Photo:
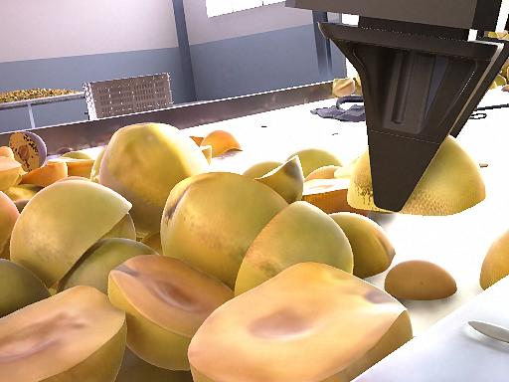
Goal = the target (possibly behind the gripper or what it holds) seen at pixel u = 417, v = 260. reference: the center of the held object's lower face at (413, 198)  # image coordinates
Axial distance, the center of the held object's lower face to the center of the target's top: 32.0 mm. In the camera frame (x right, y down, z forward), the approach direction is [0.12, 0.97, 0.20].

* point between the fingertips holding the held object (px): (406, 193)
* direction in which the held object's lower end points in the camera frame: [0.04, 0.97, 0.24]
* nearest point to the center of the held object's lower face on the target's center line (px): (412, 194)
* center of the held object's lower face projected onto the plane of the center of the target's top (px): (418, 266)
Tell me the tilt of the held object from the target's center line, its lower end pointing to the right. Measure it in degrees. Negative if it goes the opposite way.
-5.1
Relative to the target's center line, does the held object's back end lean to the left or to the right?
right
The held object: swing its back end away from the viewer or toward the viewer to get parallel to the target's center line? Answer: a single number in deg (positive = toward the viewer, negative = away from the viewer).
-0.9
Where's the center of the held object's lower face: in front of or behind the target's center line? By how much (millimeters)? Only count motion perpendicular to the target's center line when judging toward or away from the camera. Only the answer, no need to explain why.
8 mm in front
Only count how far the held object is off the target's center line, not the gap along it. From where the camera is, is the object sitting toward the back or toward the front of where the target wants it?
front
